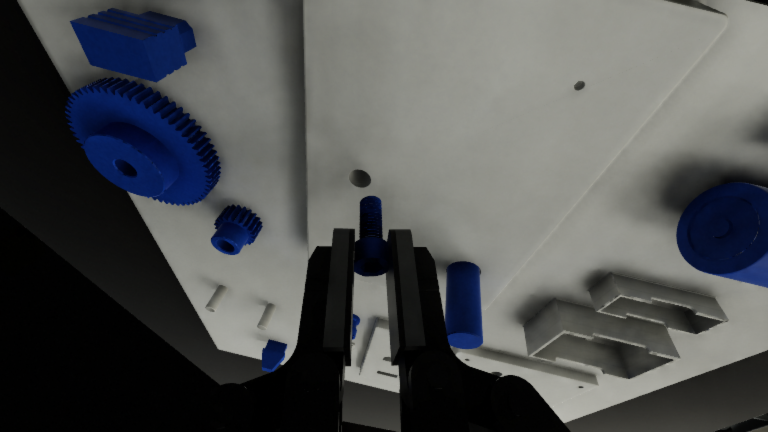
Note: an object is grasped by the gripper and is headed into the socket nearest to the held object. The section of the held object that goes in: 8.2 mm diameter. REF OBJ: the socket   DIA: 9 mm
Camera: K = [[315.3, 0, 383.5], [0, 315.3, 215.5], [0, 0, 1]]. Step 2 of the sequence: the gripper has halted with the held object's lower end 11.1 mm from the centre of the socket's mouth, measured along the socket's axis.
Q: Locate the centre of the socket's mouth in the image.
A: (359, 178)
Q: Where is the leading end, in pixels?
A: (370, 202)
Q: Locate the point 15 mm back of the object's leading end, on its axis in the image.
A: (371, 234)
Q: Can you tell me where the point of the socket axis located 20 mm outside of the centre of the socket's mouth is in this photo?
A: (347, 213)
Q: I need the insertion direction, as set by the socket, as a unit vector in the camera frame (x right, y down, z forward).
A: [0.17, -0.70, 0.70]
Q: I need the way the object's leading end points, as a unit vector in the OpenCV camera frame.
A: [-0.04, -0.78, 0.62]
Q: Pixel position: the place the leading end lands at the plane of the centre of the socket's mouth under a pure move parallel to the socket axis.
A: (376, 184)
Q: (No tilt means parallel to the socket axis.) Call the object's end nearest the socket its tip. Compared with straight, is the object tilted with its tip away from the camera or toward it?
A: It's tilted with its tip toward the camera.
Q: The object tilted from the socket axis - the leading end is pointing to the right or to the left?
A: Left
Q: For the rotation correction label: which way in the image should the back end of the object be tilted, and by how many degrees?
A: Left, 13°
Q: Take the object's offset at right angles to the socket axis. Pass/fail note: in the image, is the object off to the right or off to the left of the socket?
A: Off to the right
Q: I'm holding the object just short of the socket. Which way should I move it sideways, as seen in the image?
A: Left.
